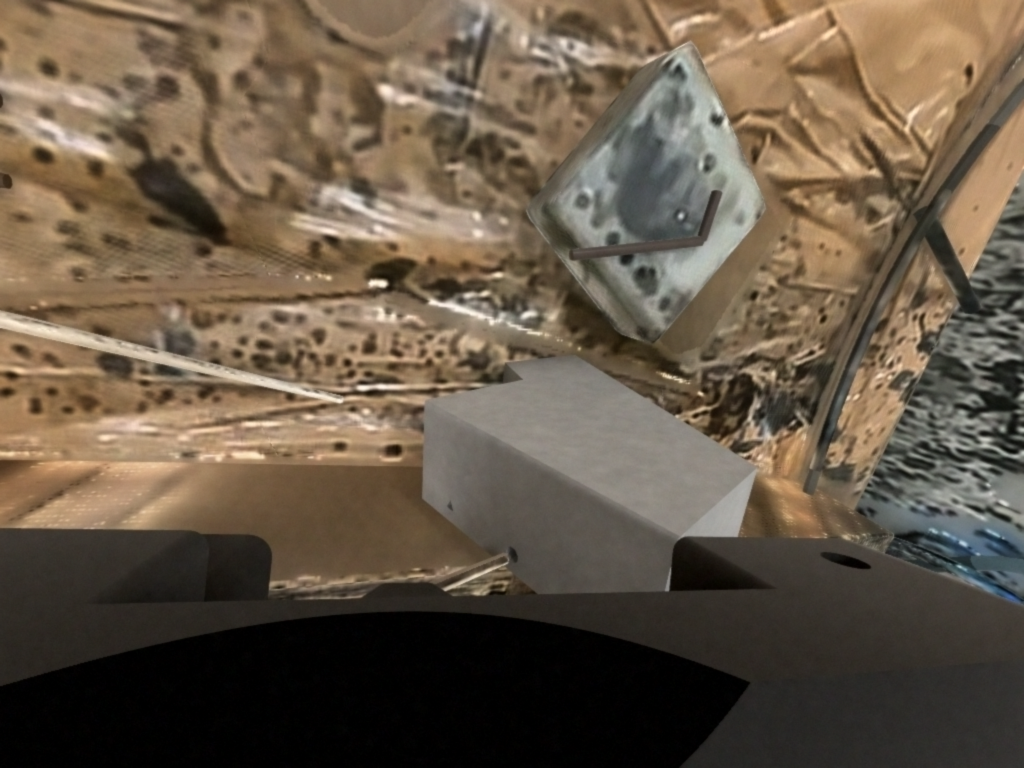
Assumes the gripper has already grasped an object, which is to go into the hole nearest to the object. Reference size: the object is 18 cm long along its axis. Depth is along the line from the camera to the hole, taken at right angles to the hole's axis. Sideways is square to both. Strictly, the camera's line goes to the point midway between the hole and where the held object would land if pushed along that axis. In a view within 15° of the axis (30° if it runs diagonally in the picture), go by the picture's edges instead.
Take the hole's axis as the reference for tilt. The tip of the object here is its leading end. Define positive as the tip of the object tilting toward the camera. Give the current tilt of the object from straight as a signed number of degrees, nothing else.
9

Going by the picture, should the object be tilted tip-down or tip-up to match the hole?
tip-up
